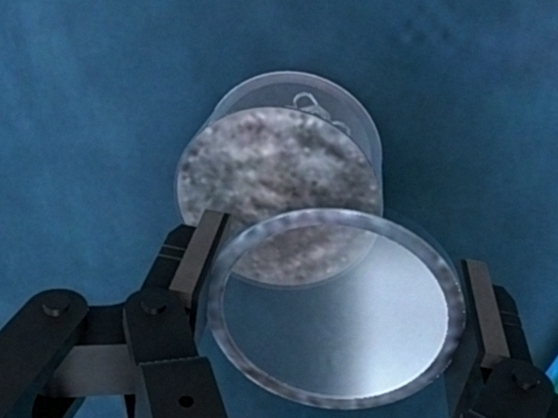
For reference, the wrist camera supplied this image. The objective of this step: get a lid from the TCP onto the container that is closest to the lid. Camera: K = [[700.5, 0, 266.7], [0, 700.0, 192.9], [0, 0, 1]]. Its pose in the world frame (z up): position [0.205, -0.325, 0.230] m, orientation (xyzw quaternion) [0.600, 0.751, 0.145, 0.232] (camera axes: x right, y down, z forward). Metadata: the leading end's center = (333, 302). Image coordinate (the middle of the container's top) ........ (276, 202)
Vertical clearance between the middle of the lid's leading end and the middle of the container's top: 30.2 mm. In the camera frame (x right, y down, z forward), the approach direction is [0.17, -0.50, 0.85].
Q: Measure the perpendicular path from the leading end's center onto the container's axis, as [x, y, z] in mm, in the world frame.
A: [-4.8, -20.1, 0.0]
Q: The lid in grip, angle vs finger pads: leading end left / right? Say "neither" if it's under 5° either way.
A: neither
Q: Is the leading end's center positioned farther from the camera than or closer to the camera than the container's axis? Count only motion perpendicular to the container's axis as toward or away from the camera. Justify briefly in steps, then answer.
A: Leading end at (333, 302), container at (276, 202)
Gap along the axis ≈ 30.2 mm
Pushed straight on, it lands at (343, 234)
Its miss has a component of 15.6 px farther from the camera
Scale that way ≈ 3.03 px/mm
Offset = 15.6 / 3.03 = 5.1 mm
Answer: Farther
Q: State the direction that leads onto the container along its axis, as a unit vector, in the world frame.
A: [0.00, 0.00, -1.00]
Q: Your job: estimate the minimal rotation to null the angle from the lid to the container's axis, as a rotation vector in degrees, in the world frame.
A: [1, -1, 0]
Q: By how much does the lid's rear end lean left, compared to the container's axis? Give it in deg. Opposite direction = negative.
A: -1
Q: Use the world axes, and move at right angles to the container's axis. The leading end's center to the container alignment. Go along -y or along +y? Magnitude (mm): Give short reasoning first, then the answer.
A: Move right ≈ -20.0 mm, along [-0.01, 1.00, 0.00]
Move farther from the camera ≈ -5.1 mm, along [1.00, 0.01, 0.00]
y: -20.0 × 1.0 + -5.1 × 0.01 = -20.1 mm
Answer: 20.1 mm -y
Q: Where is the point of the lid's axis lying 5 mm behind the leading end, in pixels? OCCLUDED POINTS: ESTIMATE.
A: (331, 316)
